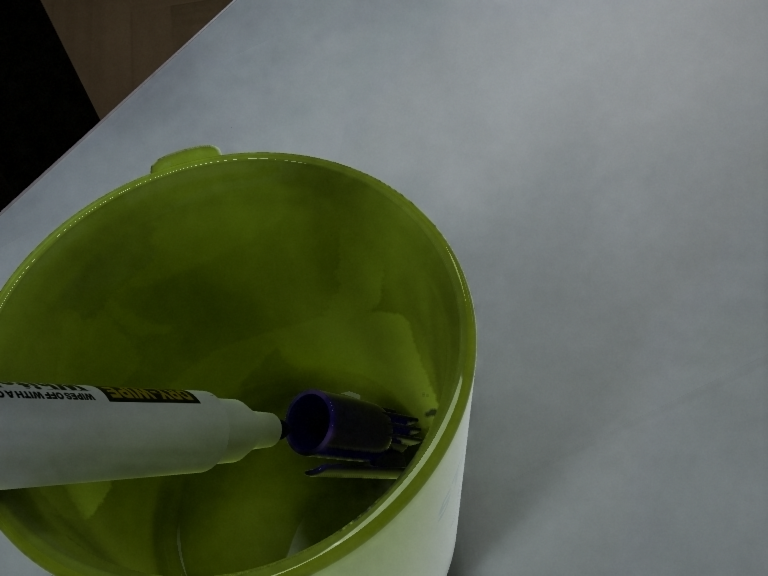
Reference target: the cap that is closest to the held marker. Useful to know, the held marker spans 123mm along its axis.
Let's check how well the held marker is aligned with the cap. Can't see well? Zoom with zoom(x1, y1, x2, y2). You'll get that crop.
zoom(170, 330, 370, 530)
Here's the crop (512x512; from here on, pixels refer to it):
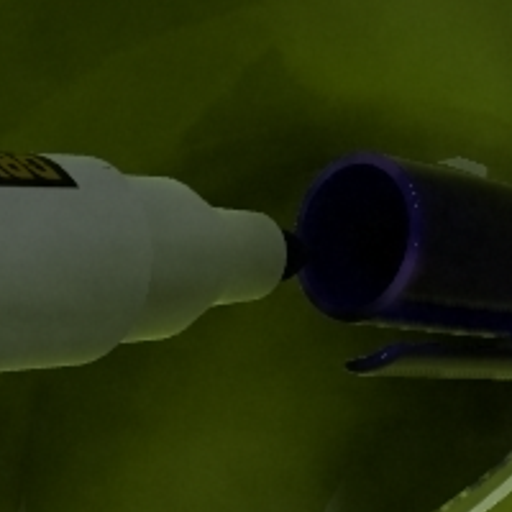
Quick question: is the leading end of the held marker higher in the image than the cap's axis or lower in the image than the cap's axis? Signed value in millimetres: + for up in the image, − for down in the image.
-2.3
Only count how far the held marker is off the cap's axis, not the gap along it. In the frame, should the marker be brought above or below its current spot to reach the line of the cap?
Above
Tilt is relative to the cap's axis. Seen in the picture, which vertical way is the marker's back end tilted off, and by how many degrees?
Down, 6°
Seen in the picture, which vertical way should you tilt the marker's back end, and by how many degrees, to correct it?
Up, 6°
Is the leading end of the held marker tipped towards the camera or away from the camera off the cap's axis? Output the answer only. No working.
away
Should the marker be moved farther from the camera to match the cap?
Yes
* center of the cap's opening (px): (353, 235)
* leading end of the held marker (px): (305, 254)
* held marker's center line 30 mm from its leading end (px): (58, 259)
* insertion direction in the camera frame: [0.58, 0.26, 0.77]
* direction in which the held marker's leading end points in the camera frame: [0.48, 0.16, 0.86]
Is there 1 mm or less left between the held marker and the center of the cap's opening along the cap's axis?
no
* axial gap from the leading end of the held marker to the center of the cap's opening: 7.9 mm
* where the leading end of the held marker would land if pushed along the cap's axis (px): (365, 263)
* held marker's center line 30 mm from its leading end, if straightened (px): (27, 212)
